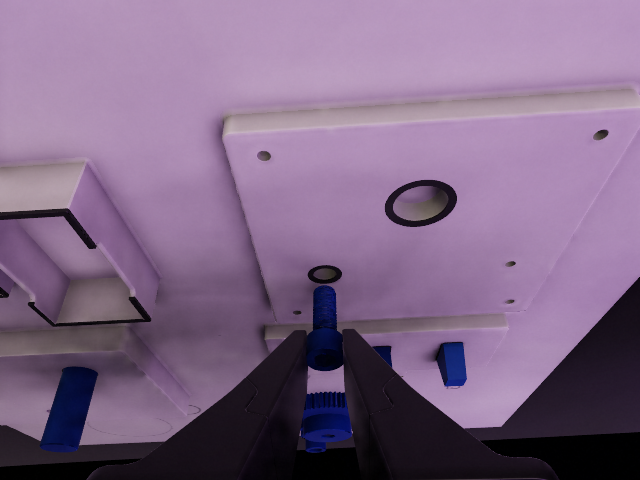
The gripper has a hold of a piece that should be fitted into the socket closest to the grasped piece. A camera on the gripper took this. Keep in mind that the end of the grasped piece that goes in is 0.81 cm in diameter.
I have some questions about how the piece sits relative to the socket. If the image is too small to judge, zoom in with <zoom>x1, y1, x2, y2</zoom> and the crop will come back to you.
<zoom>260, 230, 450, 420</zoom>
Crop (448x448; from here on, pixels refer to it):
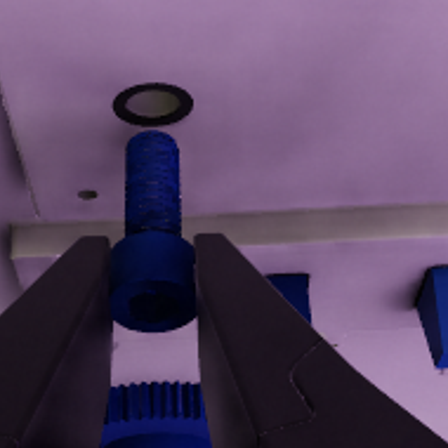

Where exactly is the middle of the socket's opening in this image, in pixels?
(152, 105)

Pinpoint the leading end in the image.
(152, 148)

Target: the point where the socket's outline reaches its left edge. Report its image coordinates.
(125, 106)

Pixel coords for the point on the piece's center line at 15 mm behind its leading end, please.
(152, 227)

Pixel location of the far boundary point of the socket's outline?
(153, 120)

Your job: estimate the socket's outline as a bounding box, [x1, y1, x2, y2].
[125, 90, 180, 119]

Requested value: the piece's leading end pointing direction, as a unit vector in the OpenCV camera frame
[0.00, -0.66, 0.75]

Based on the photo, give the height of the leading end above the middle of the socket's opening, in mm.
9.9

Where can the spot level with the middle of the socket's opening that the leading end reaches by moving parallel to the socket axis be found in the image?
(150, 93)

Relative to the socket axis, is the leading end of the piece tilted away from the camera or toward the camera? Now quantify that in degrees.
12 degrees away

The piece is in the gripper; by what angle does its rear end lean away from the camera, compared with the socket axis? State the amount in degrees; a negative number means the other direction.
-12

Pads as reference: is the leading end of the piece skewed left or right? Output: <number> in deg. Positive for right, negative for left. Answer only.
0

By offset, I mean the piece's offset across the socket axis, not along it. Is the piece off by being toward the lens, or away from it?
Toward the lens, 3.5 mm.

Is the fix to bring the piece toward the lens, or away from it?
Away from the lens, 3.5 mm.

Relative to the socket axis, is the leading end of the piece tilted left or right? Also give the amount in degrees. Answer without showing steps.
1 degree right

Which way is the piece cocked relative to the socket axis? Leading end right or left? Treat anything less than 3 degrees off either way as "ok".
ok
